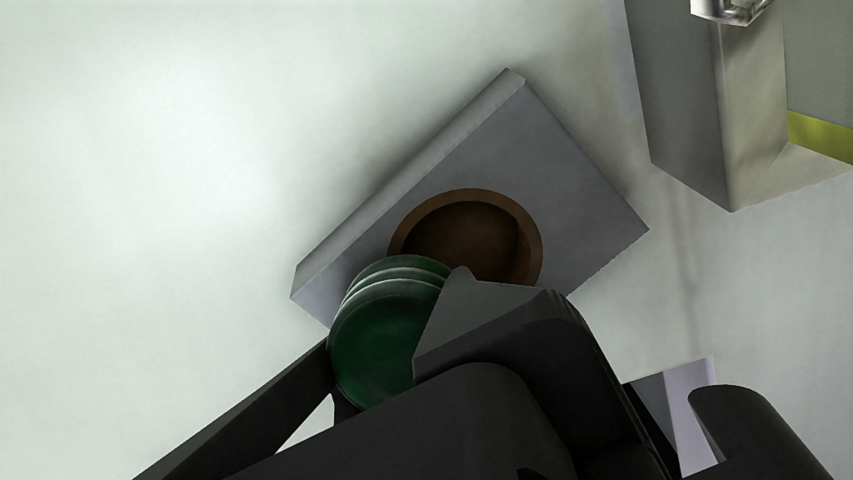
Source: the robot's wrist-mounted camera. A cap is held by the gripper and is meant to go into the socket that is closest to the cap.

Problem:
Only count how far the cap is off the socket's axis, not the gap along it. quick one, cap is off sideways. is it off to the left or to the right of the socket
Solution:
to the left

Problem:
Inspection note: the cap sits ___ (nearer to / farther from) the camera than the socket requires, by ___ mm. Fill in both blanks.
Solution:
Farther from, 7 mm

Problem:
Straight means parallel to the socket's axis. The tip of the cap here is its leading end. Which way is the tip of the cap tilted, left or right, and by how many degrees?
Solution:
Right, 7.3 degrees

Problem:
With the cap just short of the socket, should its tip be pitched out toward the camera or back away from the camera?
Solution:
Out toward the camera
